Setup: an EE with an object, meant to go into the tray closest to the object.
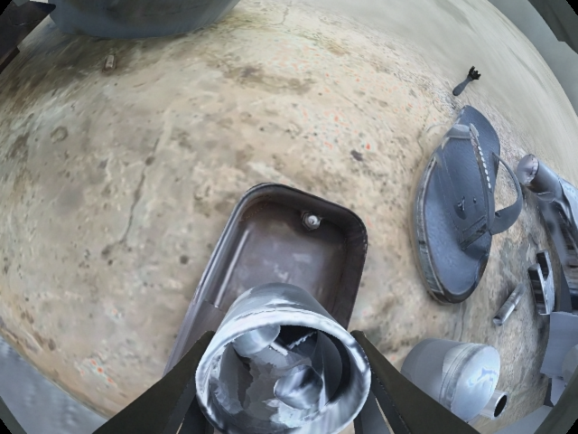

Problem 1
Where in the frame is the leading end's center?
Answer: (273, 331)
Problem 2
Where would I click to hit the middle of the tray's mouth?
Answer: (267, 324)
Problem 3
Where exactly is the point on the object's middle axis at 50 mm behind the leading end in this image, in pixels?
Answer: (268, 382)
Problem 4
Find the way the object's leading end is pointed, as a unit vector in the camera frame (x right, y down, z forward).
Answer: [-0.02, 0.08, 1.00]
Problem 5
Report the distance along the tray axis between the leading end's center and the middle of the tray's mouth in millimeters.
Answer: Hard to tell from nearly end-on: roughly 1 to 16 mm. A look from the side would help.
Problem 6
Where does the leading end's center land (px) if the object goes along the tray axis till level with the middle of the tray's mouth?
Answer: (272, 329)
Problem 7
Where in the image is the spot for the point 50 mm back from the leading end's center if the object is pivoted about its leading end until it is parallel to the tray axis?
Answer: (290, 359)
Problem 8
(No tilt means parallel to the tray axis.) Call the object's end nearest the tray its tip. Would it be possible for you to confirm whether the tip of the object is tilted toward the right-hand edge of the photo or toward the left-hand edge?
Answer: It is tilted toward the right-hand edge.
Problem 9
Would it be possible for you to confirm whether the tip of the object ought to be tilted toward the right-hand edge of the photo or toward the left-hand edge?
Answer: It ought to be tilted toward the left-hand edge.
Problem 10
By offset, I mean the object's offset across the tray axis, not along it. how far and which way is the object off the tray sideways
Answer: 3 mm right
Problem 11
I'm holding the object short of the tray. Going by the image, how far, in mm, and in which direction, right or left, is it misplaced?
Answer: 3 mm, right
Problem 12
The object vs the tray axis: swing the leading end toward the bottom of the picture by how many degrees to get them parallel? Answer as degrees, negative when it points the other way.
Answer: 11
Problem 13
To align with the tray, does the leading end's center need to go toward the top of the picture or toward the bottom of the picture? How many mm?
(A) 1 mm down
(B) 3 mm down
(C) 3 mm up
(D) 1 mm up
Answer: C
